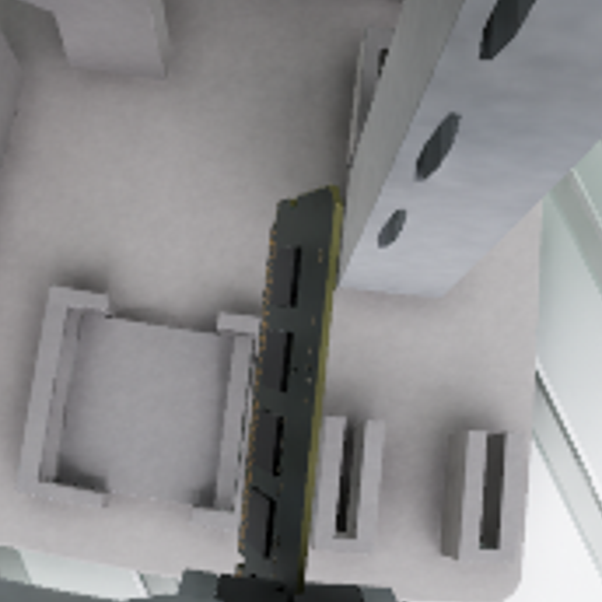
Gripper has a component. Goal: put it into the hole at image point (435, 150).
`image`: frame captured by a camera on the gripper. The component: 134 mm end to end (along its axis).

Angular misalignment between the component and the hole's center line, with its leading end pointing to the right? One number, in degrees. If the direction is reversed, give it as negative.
0

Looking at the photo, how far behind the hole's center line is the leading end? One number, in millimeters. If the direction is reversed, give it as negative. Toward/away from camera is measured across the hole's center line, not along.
-5.8

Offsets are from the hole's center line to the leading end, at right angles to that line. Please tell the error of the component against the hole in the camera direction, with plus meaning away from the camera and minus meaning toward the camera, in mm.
-5.8 mm

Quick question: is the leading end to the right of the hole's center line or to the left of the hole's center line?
Left

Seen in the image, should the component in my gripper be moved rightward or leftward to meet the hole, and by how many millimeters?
Rightward, 19.8 mm

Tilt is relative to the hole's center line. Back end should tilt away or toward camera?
toward

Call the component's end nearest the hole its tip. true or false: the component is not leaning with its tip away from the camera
true
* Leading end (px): (306, 194)
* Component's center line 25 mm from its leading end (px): (289, 354)
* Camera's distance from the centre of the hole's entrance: 15.2 cm
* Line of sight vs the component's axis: 82°
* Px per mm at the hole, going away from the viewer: 2.2
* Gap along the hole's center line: 11.3 mm
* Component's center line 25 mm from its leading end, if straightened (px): (287, 353)
